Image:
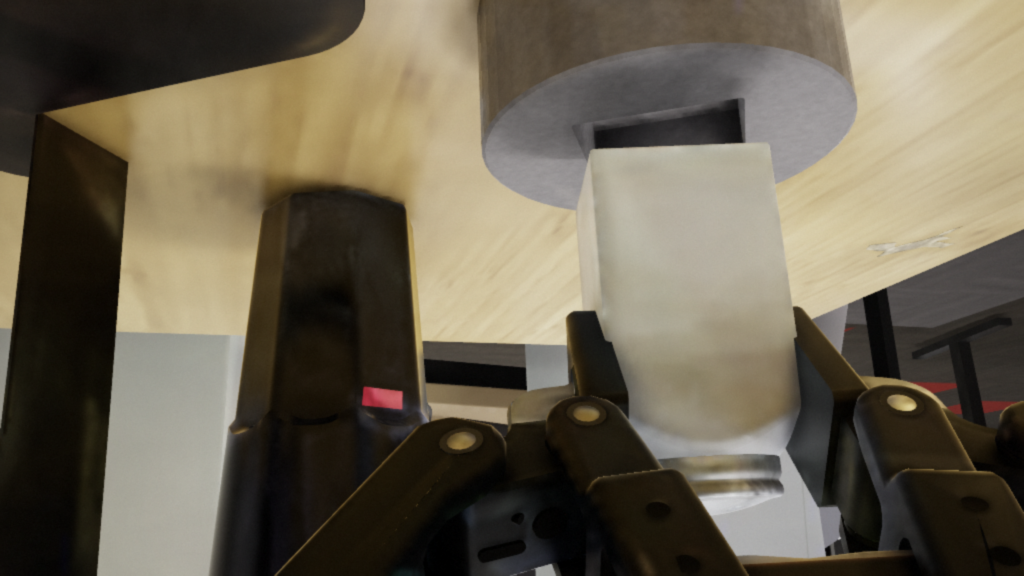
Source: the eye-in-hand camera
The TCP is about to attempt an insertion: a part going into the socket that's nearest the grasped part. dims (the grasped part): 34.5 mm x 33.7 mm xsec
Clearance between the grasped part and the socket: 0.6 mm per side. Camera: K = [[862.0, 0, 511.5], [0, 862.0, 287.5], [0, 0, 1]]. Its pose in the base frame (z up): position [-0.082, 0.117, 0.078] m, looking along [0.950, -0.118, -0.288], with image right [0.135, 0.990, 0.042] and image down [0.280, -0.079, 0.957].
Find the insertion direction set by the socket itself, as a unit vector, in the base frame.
[0.00, 0.00, -1.00]
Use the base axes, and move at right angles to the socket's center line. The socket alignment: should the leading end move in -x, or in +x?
+x
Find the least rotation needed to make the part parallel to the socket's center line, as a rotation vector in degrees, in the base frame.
[0, -1, 0]
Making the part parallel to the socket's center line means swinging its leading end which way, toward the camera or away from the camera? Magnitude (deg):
Away, 1°
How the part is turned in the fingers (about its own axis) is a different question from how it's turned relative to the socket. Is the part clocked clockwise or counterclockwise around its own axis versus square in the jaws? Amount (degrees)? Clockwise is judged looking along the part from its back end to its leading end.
Clockwise, 2°
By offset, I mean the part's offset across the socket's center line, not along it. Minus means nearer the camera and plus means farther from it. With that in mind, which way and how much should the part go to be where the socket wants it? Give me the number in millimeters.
+11.4 mm
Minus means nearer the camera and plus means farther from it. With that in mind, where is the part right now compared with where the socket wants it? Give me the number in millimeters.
-11.4 mm
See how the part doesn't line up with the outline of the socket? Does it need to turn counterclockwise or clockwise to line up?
counterclockwise
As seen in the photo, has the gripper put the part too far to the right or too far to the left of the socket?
It has put it too far to the left.
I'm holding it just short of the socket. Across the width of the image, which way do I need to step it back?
To the right.
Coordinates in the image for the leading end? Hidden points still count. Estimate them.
(663, 179)
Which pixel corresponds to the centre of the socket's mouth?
(663, 147)
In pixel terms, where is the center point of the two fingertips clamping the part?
(680, 349)
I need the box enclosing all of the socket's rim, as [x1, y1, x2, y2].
[570, 97, 746, 187]
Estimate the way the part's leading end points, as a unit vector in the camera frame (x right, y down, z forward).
[-0.05, -0.96, 0.27]
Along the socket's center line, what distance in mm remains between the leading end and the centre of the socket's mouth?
12.6 mm
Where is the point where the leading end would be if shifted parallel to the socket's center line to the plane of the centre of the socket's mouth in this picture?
(658, 124)
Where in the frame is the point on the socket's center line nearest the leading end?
(669, 199)
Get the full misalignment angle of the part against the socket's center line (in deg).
1°
